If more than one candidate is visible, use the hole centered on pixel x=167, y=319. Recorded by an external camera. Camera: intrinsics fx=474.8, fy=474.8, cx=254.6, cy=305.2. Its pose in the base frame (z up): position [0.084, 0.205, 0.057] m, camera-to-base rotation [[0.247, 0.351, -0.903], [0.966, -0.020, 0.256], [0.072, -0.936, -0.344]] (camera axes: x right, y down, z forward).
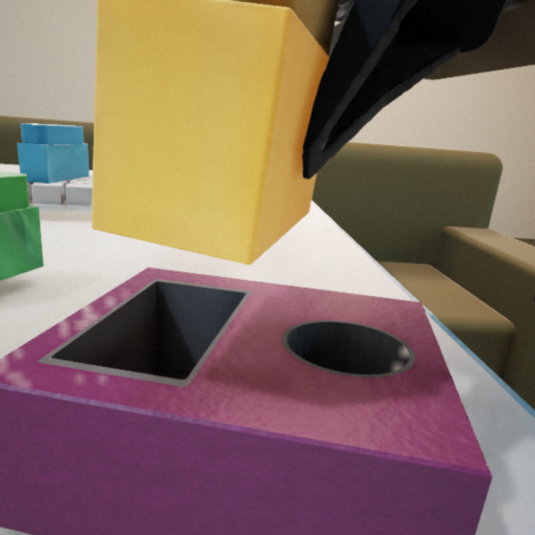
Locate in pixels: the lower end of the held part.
(224, 219)
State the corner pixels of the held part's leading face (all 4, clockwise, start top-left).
(89, 228), (209, 192), (309, 213), (251, 266)
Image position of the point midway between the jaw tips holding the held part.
(224, 161)
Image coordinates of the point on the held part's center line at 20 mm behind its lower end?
(236, 129)
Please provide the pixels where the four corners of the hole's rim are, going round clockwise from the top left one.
(49, 357), (156, 281), (246, 293), (185, 380)
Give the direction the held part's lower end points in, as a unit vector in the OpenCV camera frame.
[-0.15, 0.92, 0.37]
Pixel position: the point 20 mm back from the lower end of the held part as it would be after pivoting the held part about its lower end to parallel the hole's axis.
(228, 128)
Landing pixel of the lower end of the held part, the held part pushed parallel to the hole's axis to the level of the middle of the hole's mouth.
(218, 345)
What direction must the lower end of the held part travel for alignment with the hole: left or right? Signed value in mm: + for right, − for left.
-13.8
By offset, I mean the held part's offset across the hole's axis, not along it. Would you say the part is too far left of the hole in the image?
No
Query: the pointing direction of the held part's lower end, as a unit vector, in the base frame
[-0.05, -0.07, -1.00]
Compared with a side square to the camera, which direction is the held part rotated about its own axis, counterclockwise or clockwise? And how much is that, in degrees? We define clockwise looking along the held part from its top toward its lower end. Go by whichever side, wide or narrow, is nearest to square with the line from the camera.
Clockwise, 17°
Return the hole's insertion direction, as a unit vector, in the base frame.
[0.00, 0.00, -1.00]
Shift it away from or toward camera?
Away
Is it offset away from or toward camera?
Toward
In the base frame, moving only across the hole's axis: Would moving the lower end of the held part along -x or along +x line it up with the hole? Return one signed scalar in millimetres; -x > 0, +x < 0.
19.3
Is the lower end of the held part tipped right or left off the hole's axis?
Left
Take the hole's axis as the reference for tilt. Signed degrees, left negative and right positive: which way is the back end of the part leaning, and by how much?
+4°
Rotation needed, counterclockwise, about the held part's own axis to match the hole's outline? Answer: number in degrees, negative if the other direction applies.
4
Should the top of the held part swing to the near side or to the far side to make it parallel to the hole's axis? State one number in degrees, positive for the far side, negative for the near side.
2
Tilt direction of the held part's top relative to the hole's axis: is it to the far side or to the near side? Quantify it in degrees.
Near side, 2°
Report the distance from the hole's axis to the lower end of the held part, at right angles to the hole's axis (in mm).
22.4 mm
